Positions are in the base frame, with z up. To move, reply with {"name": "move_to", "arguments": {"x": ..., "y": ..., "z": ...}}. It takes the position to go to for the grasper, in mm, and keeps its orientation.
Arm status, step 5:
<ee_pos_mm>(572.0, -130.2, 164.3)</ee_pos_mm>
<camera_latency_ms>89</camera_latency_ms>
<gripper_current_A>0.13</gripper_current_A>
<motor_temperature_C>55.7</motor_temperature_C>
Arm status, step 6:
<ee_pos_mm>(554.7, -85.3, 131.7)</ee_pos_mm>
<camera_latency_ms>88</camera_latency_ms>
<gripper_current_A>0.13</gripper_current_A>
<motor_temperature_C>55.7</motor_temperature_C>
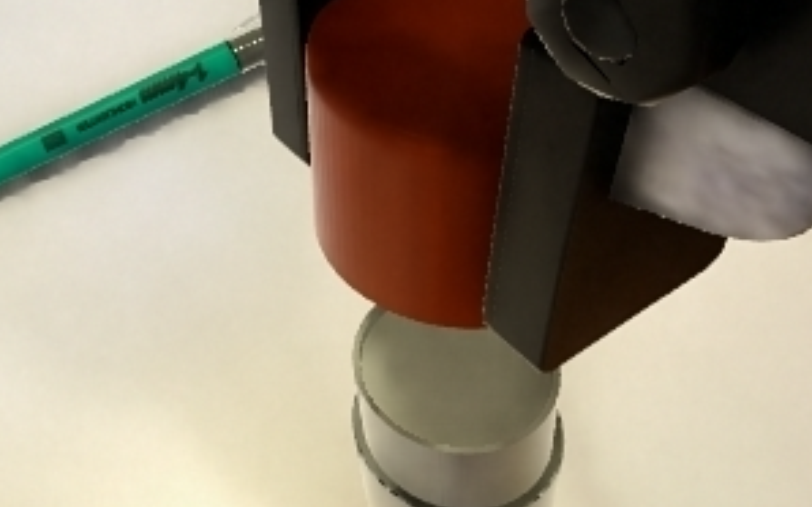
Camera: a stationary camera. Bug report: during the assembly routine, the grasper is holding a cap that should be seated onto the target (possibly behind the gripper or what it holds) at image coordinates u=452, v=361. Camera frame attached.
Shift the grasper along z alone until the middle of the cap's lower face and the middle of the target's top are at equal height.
{"name": "move_to", "arguments": {"x": 554.7, "y": -85.3, "z": 99.8}}
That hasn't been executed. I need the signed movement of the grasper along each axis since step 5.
(-17.3, 44.9, -32.6)
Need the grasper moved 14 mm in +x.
{"name": "move_to", "arguments": {"x": 568.7, "y": -85.3, "z": 131.7}}
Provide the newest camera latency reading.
88 ms
